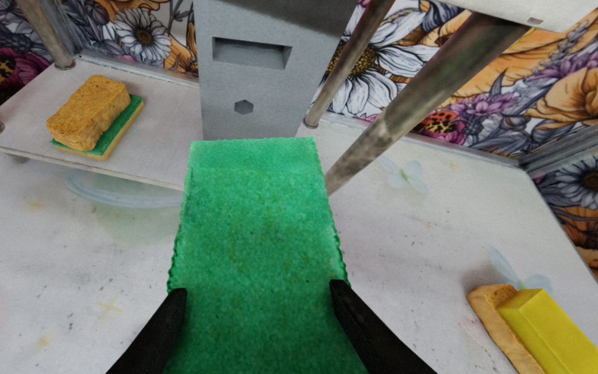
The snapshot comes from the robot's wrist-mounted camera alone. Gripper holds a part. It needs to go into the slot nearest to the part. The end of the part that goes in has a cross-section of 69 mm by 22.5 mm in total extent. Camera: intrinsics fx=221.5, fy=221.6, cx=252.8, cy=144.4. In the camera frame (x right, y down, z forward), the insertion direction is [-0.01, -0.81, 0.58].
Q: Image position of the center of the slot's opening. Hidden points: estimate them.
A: (251, 54)

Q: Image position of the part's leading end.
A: (252, 148)

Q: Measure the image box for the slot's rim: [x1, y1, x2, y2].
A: [211, 36, 292, 70]

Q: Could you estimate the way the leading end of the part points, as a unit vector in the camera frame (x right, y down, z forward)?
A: [-0.03, -0.81, 0.58]

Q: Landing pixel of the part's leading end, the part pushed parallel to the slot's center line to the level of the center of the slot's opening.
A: (251, 44)

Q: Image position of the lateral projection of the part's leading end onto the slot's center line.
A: (252, 157)

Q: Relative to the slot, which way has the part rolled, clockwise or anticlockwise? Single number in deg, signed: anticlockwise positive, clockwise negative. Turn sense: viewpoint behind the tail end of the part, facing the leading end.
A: 9

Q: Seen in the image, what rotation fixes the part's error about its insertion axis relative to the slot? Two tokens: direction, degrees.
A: clockwise 9

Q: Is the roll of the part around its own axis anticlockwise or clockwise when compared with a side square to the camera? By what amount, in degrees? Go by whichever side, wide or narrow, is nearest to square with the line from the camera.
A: 1 degree anticlockwise

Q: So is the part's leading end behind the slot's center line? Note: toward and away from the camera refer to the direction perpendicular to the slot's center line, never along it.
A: no
